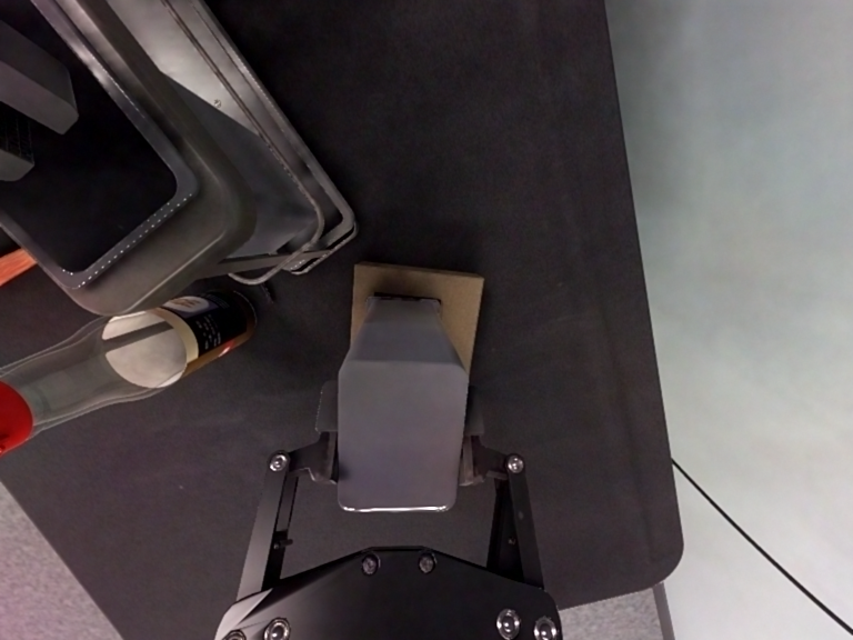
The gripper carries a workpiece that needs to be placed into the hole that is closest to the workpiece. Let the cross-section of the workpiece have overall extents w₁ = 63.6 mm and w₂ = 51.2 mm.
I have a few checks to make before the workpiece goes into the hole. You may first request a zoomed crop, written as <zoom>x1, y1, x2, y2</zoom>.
<zoom>330, 290, 560, 520</zoom>
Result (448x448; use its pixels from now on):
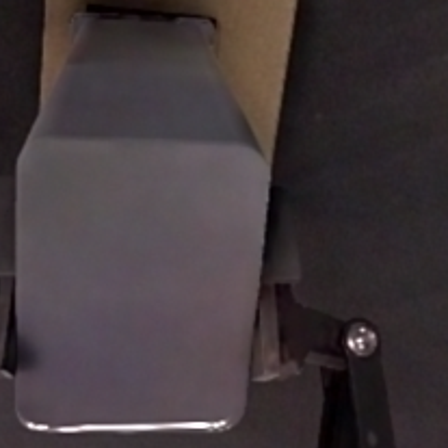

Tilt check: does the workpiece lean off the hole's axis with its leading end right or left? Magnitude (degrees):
3 deg left

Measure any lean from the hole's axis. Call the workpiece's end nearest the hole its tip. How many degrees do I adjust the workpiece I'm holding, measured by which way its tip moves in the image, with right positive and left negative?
3°

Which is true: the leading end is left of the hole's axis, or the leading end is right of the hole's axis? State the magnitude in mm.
0.5 mm left

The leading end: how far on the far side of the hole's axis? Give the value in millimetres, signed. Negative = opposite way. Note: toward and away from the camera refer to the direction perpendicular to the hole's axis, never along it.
+0.4

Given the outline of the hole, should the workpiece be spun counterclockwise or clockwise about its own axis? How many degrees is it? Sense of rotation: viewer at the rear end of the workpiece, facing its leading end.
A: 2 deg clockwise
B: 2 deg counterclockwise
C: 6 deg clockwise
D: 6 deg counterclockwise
A

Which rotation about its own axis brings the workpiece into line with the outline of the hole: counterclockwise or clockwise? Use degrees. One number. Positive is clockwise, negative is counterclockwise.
+2

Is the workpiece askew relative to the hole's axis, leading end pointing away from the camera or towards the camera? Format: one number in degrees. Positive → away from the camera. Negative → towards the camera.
+2

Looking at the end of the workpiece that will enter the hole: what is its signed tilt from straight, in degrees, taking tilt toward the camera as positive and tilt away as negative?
-2°
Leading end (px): (139, 101)
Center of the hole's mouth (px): (141, 97)
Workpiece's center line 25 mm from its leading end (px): (139, 123)
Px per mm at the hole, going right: 2.7
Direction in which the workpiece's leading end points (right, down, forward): [-0.08, -0.22, 0.97]

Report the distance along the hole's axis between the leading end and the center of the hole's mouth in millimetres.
Unclear at this size: about 0 to 8 mm. A closer look would settle it.
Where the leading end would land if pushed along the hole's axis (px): (139, 97)
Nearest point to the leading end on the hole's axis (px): (140, 100)
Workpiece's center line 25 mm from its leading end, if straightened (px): (134, 125)
